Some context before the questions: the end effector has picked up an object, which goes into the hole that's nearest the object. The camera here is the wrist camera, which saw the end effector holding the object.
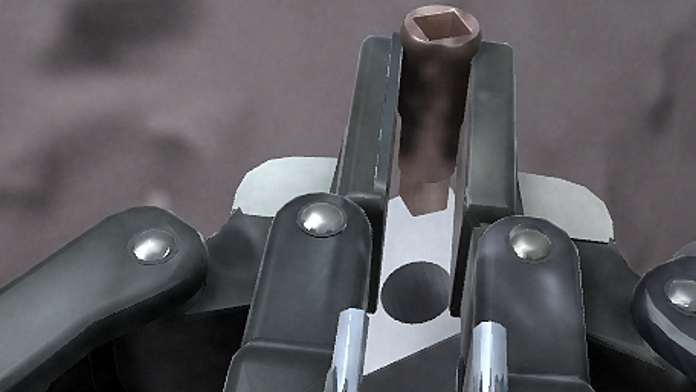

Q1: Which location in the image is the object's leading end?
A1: (422, 202)
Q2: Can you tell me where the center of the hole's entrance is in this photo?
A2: (417, 291)
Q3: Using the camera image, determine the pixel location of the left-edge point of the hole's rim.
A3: (381, 302)
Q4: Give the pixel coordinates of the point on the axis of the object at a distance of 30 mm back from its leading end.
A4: (439, 47)
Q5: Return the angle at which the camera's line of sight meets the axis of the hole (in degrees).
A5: 35.8°
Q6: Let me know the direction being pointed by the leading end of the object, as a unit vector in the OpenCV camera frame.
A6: [-0.06, 0.81, 0.58]
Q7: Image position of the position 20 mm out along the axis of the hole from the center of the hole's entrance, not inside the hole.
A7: (394, 222)
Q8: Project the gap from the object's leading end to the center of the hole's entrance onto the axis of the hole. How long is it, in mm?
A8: 21 mm
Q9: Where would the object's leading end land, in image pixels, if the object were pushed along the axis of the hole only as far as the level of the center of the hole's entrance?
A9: (443, 278)
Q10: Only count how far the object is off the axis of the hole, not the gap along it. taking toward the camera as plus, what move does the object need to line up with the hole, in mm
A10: +1 mm
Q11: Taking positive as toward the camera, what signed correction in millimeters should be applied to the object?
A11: +1 mm
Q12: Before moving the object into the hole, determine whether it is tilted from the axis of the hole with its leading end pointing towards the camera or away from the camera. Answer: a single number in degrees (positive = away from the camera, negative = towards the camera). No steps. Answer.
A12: -6.6
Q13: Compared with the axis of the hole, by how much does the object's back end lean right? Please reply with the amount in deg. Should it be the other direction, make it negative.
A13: +16.8
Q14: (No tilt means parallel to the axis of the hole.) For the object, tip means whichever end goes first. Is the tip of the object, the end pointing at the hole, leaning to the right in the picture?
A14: No
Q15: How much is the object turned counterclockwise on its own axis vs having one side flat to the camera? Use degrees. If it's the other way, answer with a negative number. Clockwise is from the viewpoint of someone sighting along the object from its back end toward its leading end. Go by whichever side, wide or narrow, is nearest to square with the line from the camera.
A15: +27.2
